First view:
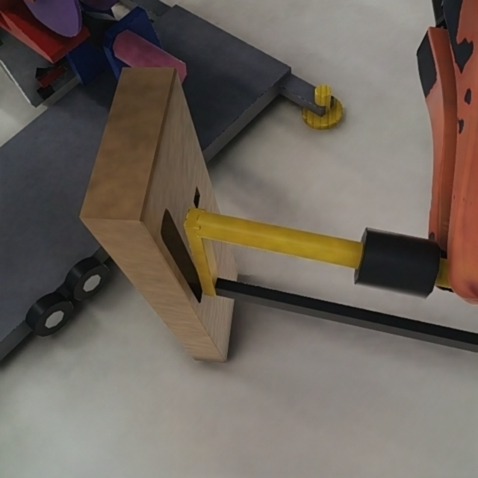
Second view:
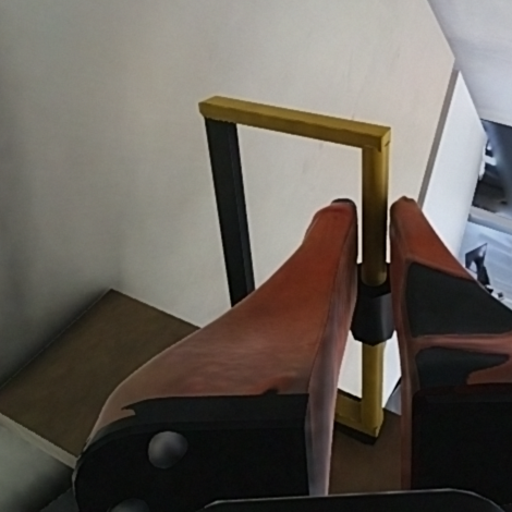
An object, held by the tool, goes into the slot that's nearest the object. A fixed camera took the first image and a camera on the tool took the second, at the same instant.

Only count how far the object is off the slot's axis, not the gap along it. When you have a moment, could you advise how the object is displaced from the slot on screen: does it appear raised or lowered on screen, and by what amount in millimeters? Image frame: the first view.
Raised, 1.9 mm
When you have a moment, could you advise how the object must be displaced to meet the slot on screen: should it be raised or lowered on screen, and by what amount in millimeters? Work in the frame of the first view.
Lowered, 1.9 mm
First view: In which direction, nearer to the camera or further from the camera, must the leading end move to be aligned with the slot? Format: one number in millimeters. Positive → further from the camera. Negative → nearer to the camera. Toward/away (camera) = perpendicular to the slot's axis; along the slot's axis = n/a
1.0
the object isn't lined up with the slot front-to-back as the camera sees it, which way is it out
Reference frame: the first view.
forward, toward the camera
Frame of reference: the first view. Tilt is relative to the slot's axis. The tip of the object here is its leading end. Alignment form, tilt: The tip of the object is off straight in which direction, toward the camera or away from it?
The tip is off straight by 2° toward the camera.
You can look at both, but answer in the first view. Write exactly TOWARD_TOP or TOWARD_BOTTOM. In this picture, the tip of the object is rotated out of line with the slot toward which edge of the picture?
TOWARD_TOP
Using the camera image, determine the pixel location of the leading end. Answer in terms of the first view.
(197,257)
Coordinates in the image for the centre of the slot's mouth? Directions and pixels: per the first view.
(185,263)
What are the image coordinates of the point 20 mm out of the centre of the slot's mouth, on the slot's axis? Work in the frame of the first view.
(248,267)
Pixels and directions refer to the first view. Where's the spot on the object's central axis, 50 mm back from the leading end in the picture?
(358,291)
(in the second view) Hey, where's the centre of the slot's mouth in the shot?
(305,400)
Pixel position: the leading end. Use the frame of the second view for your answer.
(307,399)
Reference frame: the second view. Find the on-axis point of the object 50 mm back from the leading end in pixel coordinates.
(300,290)
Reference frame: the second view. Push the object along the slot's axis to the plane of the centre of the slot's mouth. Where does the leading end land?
(307,405)
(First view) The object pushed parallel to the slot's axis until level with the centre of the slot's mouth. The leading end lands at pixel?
(184,257)
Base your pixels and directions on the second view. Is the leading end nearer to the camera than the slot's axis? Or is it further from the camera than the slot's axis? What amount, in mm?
nearer, 2.1 mm
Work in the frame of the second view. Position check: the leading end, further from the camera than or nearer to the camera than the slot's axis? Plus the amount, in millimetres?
nearer, 2.1 mm
